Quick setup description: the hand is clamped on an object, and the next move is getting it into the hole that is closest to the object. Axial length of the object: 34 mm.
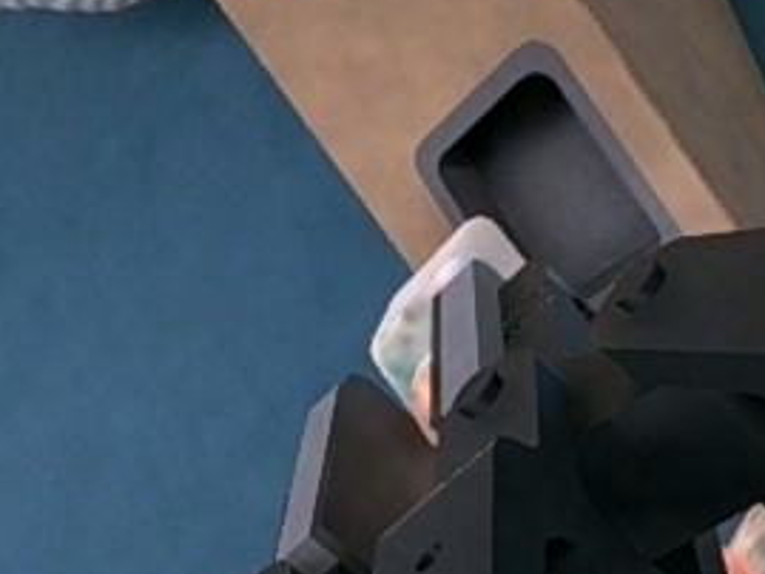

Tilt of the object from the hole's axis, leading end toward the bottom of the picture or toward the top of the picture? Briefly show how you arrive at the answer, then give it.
Leading end at (488, 330)
10 mm back along its center line: (482, 355)
If it were straight, that would be at (466, 362)
The difference has a component of 8.7 px toward the top of the picture
At about 6.67 px/mm, that's 8.7 / 6.67 = 1.3 mm
Its rear end leans asin(1.3 / 10) = 7° that way, so its leading end points toward the bottom of the picture
So: Down

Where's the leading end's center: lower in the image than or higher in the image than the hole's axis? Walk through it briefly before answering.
Leading end at (488, 330), hole at (539, 202)
Gap along the axis ≈ 10.9 mm
Pushed straight in, it lands at (511, 299)
Its miss has a component of 100.5 px toward the bottom of the picture
Scale that way ≈ 6.41 px/mm
Offset = 100.5 / 6.41 = 15.7 mm
So: Lower
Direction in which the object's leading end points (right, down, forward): [0.09, -0.28, 0.95]
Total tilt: 15 deg
